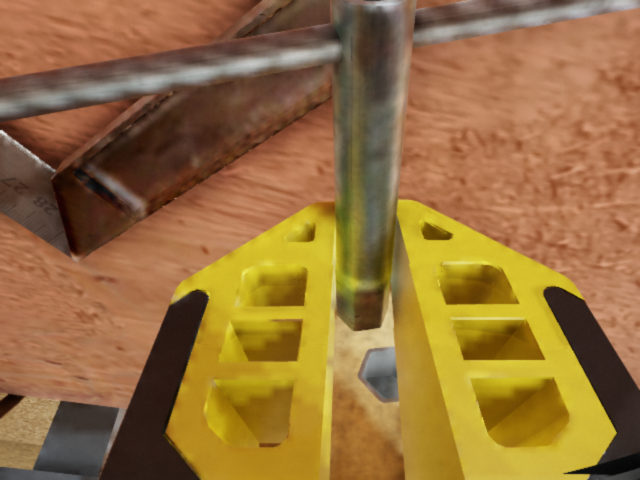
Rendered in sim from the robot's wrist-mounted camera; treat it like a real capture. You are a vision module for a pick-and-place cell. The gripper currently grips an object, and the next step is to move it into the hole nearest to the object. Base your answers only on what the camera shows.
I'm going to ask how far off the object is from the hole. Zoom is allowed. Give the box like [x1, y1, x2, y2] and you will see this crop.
[230, 160, 550, 480]
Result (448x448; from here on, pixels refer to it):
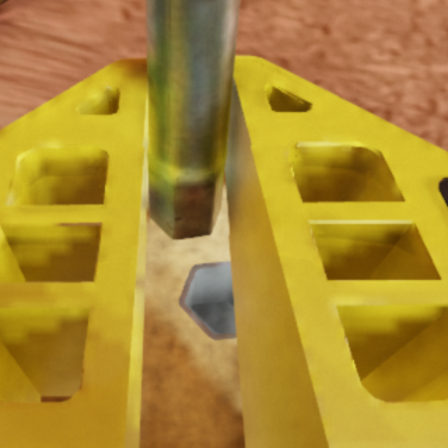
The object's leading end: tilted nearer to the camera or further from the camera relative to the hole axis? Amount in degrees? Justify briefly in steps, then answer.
If it were straight, the object would be seen about 38° from end-on
It's seen about 36° from end-on
Its rear end leans 38 - 36 = 2° nearer to the camera, so its leading end points further from the camera
So: Further, 2°
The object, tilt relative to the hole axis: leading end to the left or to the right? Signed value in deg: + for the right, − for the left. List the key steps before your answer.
Leading end at (185, 211)
30 mm back along its center line: (189, 82)
If it were straight, that would be at (207, 79)
The difference has a component of 15.8 px to the left
At about 7.25 px/mm, that's 15.8 / 7.25 = 2.2 mm
Its rear end leans asin(2.2 / 30) = 4° that way, so its leading end points to the right
So: +4
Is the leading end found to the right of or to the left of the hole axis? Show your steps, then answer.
Leading end at (185, 211), hole at (226, 298)
Gap along the axis ≈ 26.0 mm
Pushed straight in, it lands at (171, 294)
Its miss has a component of 54.5 px to the left
Scale that way ≈ 5.26 px/mm
Offset = 54.5 / 5.26 = 10.4 mm
So: Left
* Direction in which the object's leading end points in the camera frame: [0.04, 0.69, 0.72]
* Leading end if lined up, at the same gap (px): (248, 216)
